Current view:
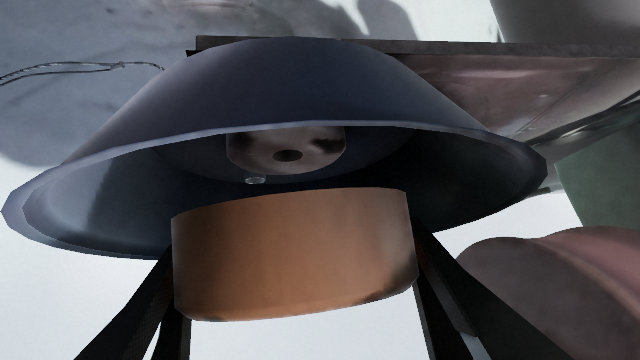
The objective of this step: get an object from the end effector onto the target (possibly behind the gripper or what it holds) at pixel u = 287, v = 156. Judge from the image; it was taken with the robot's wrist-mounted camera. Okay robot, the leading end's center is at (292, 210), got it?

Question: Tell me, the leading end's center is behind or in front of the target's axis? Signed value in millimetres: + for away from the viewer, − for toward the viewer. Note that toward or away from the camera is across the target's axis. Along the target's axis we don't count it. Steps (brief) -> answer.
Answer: Leading end at (292, 210), target at (287, 156)
Gap along the axis ≈ 27.5 mm
Pushed straight on, it lands at (287, 149)
Its miss has a component of 6.2 px toward the viewer
Scale that way ≈ 0.9 px/mm
Offset = 6.2 / 0.9 = 6.9 mm
=> -6.9

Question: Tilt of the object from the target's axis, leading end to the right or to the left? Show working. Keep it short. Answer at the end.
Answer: Leading end at (292, 210)
30 mm back along its center line: (300, 286)
If it were straight, that would be at (298, 286)
The difference has a component of 2.0 px to the right
At about 2.58 px/mm, that's 2.0 / 2.58 = 0.8 mm
Its rear end leans asin(0.8 / 30) = 2° that way, so its leading end points to the left
=> Left

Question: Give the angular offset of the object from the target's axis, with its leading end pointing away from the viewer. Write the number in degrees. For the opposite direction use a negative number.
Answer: -8

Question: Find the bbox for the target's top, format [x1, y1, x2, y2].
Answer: [229, 129, 344, 175]

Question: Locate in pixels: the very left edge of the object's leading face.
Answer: (176, 224)

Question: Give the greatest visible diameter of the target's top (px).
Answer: 115

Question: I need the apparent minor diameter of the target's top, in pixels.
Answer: 46

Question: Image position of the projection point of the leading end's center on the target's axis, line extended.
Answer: (292, 214)
